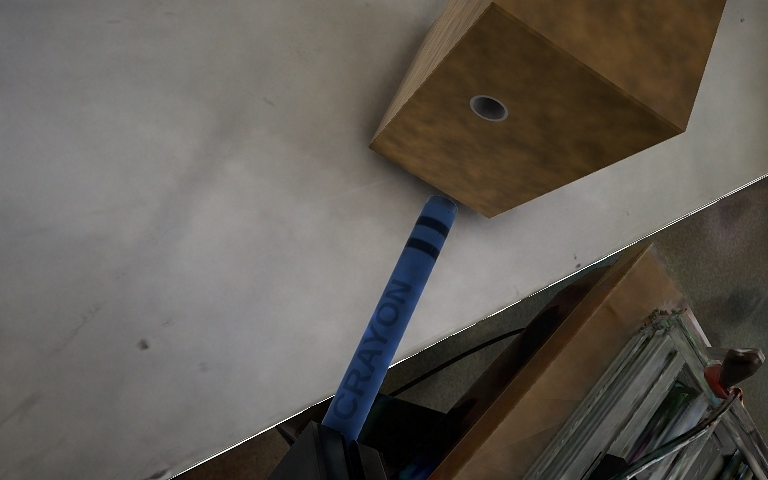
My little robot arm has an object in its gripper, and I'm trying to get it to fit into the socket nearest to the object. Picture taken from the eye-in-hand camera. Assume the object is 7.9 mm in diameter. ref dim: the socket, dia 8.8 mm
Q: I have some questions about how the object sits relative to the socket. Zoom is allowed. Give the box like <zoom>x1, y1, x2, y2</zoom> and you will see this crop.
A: <zoom>290, 0, 660, 370</zoom>
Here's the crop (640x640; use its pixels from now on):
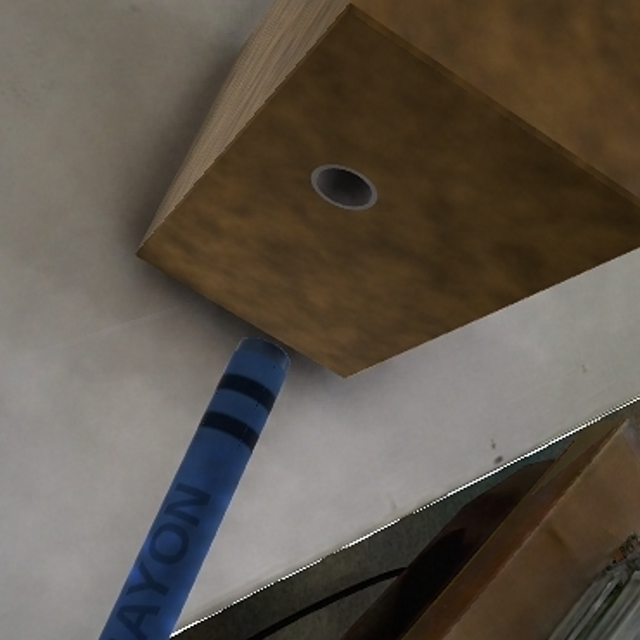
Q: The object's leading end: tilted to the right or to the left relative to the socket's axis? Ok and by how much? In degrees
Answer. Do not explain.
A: 0 degrees
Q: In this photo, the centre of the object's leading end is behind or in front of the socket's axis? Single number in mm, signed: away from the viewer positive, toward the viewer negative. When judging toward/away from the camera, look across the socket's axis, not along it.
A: -5
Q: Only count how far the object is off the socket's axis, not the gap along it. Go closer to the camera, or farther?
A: Farther.
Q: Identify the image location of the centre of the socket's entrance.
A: (343, 187)
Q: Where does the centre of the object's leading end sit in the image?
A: (266, 350)
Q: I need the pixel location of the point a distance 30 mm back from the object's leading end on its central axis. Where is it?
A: (174, 549)
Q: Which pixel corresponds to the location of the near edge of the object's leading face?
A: (270, 339)
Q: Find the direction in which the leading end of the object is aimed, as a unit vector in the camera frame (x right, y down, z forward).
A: [0.42, -0.86, 0.30]
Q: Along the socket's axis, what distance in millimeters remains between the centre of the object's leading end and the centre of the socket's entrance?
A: 31 mm
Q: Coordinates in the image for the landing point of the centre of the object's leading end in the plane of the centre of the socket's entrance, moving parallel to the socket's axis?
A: (348, 167)
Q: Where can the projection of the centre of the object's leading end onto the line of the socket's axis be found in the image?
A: (264, 365)
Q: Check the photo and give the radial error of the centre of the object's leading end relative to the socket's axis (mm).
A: 5 mm
